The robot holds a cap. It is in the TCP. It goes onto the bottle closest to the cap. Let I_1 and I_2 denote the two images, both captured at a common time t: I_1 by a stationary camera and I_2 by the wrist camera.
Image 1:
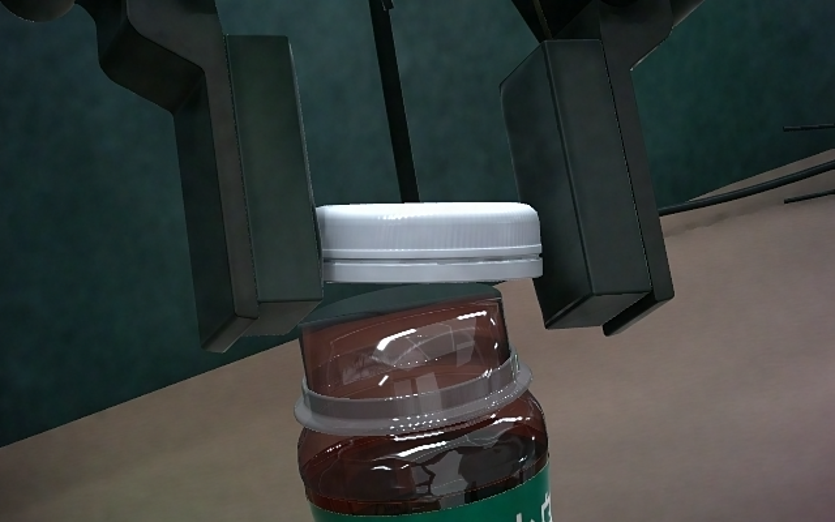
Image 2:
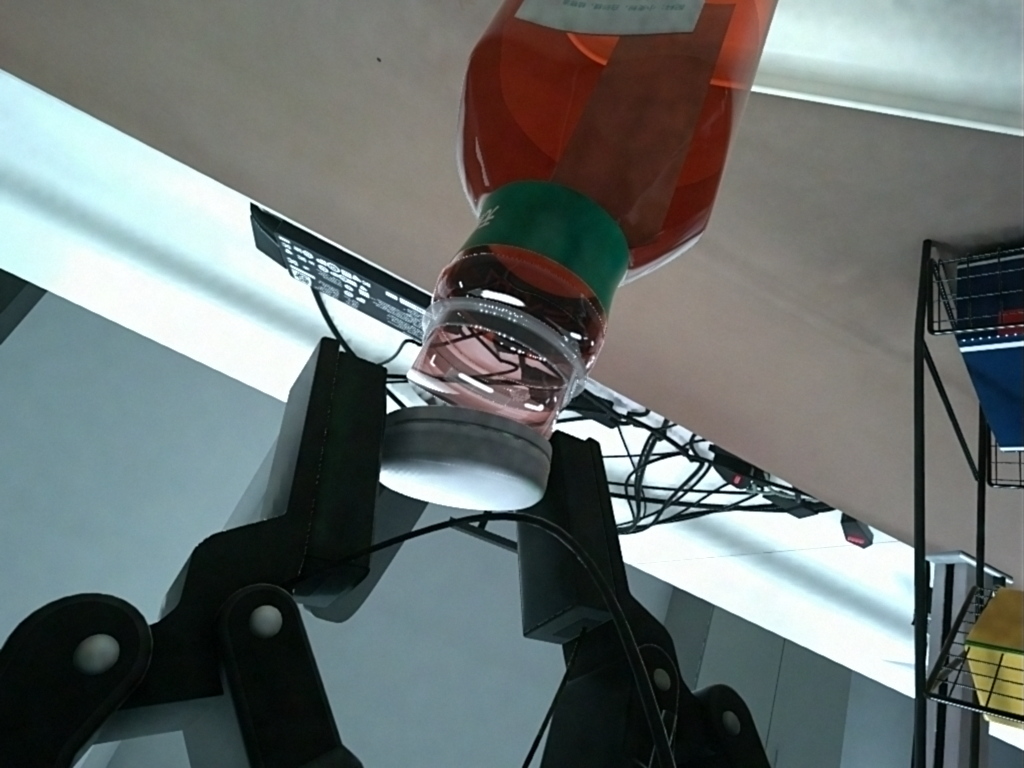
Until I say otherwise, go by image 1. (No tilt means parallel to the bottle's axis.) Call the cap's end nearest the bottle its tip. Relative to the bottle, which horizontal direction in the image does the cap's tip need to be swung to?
Right

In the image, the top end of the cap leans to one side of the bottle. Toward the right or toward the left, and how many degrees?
Toward the right, 8.3°

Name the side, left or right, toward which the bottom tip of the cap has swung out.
left

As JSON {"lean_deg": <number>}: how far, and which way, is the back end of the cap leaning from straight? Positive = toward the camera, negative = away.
{"lean_deg": -11.0}

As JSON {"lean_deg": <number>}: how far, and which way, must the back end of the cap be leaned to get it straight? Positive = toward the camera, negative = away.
{"lean_deg": 11.0}

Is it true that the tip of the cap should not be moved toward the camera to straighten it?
Yes

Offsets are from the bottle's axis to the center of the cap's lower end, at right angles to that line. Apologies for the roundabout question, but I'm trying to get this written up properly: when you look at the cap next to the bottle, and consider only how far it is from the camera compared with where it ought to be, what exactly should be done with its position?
Move it farther from the camera

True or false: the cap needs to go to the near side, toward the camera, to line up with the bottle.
False

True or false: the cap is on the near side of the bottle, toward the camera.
True

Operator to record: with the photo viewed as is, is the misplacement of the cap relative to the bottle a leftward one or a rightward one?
Rightward
